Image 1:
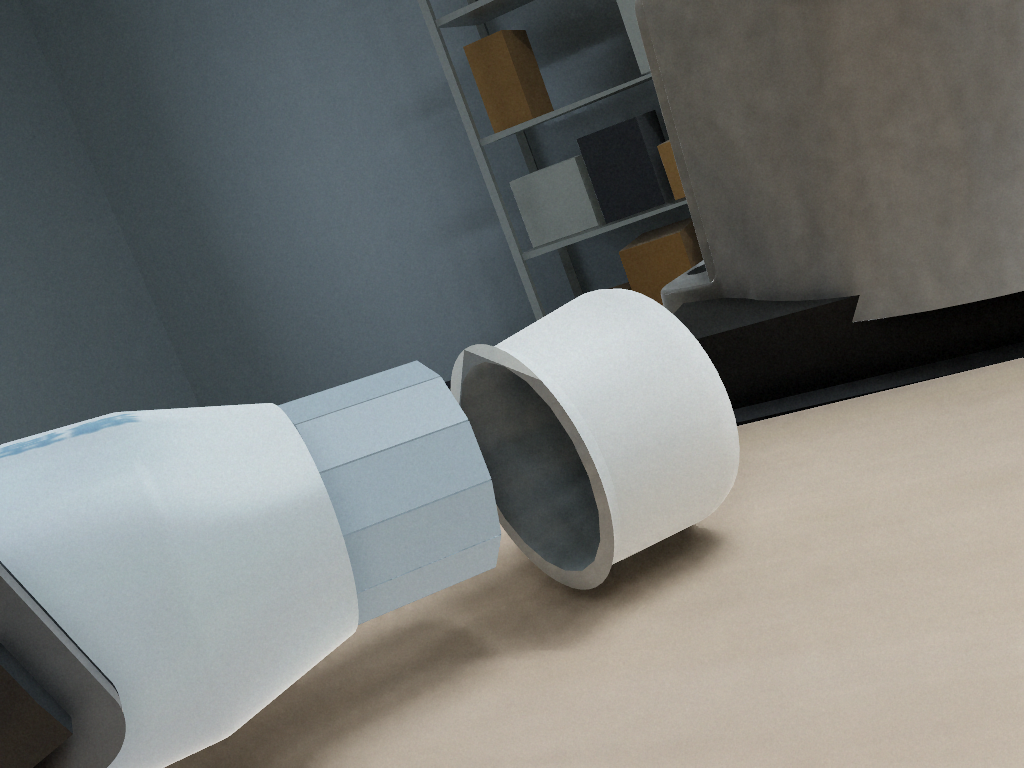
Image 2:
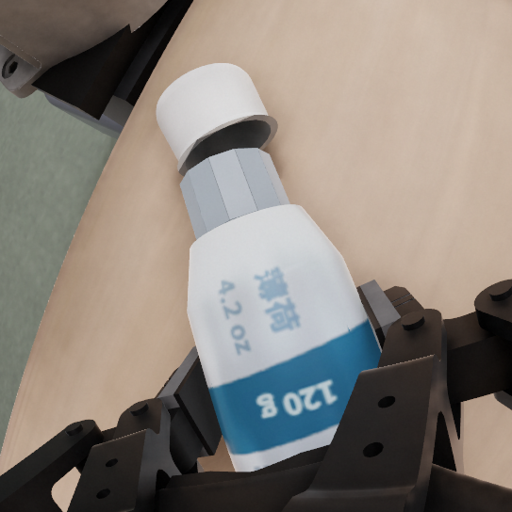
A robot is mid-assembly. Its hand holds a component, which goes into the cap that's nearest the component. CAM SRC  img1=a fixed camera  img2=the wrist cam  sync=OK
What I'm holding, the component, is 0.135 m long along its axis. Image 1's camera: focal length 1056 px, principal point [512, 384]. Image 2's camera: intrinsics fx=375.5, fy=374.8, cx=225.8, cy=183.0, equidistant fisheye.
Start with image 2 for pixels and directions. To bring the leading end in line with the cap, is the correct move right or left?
right
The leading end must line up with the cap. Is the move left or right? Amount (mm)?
4.9 mm right
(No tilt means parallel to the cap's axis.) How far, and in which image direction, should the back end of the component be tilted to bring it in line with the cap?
6° to the right
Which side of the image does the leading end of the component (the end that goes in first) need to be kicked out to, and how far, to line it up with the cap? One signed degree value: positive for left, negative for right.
6°
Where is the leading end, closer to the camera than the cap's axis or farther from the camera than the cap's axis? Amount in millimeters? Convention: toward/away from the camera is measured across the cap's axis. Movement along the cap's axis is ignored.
3.8 mm closer
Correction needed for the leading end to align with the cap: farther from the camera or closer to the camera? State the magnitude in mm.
3.8 mm farther
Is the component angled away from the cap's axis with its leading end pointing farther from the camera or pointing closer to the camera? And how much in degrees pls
5 deg farther
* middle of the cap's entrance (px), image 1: [525, 468]
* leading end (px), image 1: [448, 466]
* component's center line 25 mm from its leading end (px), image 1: [285, 525]
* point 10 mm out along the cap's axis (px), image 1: [470, 498]
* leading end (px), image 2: [225, 174]
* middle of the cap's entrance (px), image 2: [228, 149]
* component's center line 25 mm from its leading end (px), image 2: [249, 240]
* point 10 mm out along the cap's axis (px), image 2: [240, 172]
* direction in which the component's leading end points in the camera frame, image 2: [-0.31, -0.86, 0.41]
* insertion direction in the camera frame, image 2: [-0.41, -0.85, 0.32]
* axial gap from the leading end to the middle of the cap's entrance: 9.5 mm
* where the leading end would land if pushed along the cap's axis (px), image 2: [214, 151]
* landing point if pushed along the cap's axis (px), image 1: [501, 439]
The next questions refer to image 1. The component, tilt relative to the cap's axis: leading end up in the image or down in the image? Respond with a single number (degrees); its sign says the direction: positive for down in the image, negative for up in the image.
7
